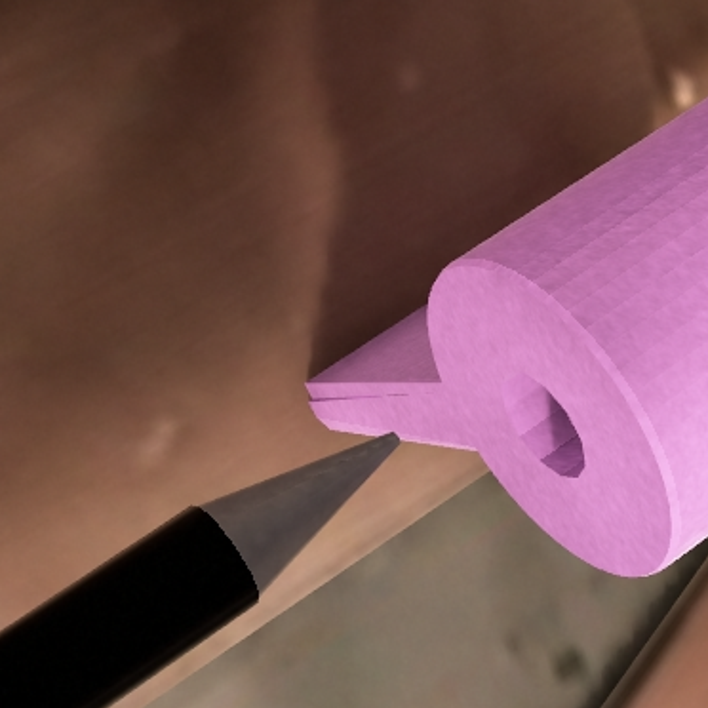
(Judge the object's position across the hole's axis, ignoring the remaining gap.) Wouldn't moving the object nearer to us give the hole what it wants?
No
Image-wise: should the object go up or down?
Down
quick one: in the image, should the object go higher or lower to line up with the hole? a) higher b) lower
b
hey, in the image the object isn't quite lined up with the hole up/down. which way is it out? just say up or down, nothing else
up
